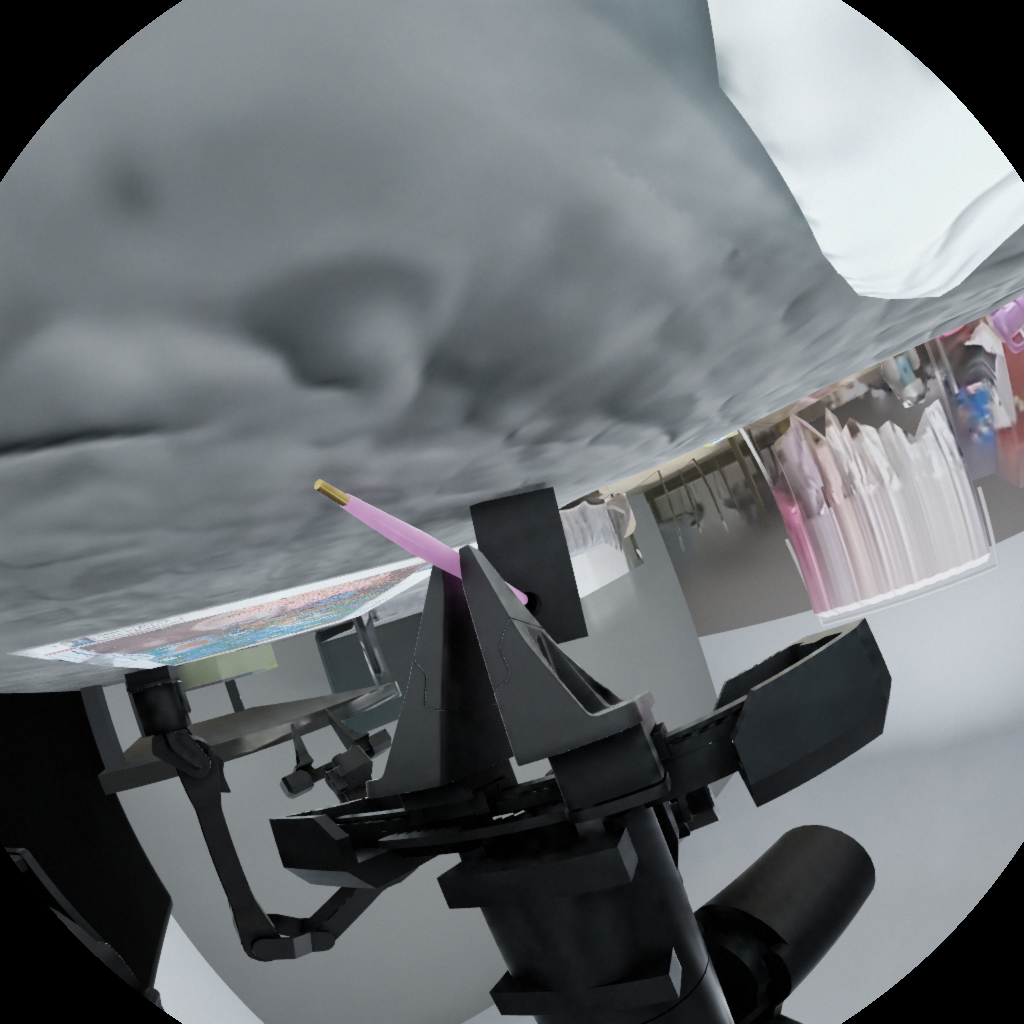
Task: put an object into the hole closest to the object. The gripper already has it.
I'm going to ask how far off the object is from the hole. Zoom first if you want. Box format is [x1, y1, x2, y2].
[470, 570, 570, 670]
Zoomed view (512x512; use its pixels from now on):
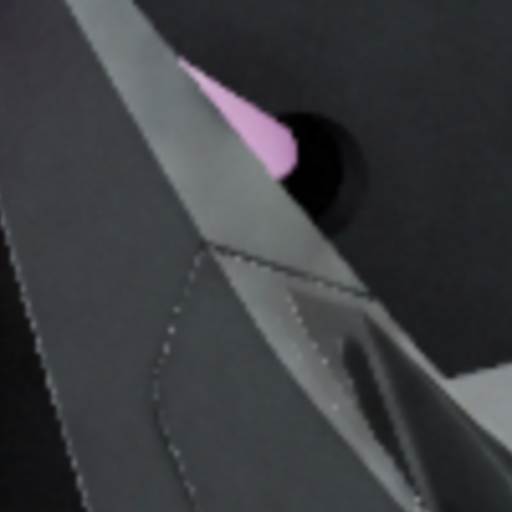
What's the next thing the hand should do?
Swing the object's tail end 24 degrees to the right and 12 degrees toward the bottom of the picture, pivoting on its leading end. Move the object 2.8 mm to the right and 2.3 mm toward the bottom of the picture. Then push it straight in.
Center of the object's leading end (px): [271, 153]
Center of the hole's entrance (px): [301, 178]
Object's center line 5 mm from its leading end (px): [249, 142]
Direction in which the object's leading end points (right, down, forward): [0.40, 0.38, 0.84]
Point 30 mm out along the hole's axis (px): [324, 190]
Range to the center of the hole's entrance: 19.4 cm
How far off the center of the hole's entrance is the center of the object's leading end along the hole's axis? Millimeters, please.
Unclear when looking along the axis: probably 0 to 16 mm. A side view would help.
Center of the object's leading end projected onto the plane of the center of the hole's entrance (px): [270, 153]
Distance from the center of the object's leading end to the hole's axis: 3.6 mm
